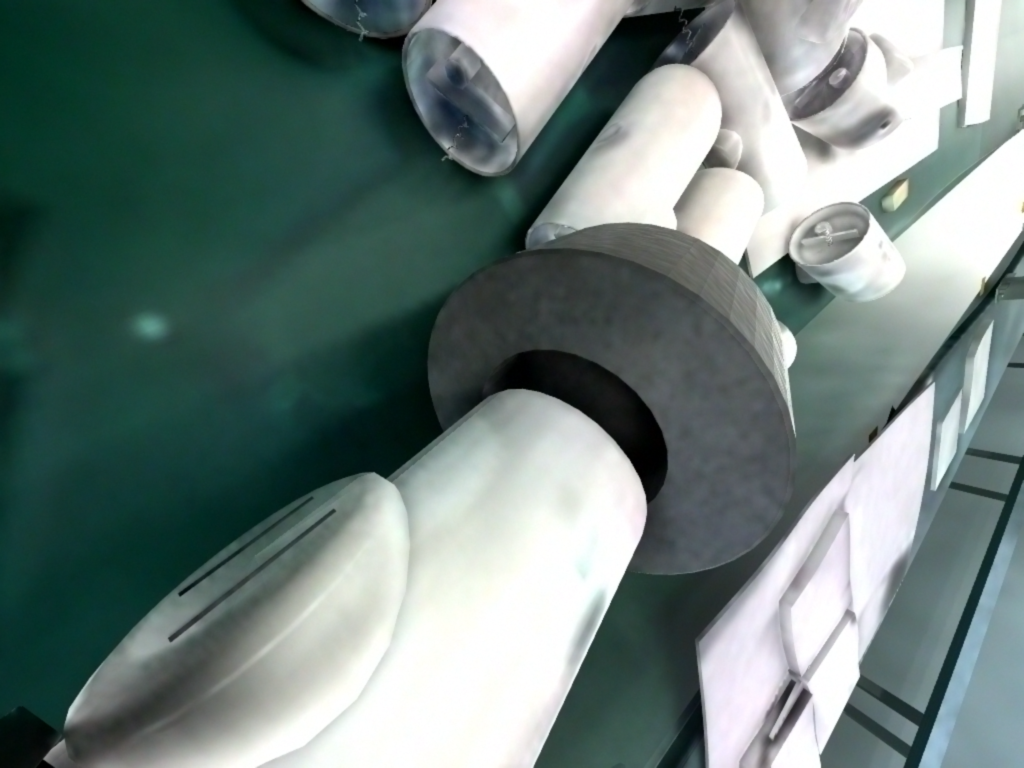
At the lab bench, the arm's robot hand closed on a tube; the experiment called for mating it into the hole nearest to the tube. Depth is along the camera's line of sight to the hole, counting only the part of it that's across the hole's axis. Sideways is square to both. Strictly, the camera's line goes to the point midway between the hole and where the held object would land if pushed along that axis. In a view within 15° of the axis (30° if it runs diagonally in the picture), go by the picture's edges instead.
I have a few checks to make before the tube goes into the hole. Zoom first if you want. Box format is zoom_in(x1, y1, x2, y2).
zoom_in(210, 188, 790, 768)
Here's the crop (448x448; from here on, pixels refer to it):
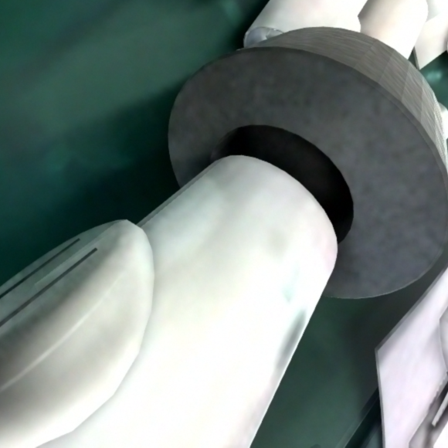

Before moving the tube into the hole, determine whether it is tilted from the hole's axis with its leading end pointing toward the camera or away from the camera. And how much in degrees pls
6 deg toward

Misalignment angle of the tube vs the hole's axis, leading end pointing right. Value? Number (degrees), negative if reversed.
3

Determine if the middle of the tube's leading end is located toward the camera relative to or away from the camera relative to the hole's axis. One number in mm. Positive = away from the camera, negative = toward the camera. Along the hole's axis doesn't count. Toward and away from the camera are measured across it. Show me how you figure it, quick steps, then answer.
Leading end at (266, 214), hole at (271, 195)
Gap along the axis ≈ 2.6 mm
Pushed straight in, it lands at (269, 208)
Its miss has a component of 11.9 px away from the camera
Scale that way ≈ 2.21 px/mm
Offset = 11.9 / 2.21 = 5.4 mm
=> 5.4
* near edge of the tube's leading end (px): (295, 173)
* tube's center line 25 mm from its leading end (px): (212, 280)
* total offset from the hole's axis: 5.8 mm
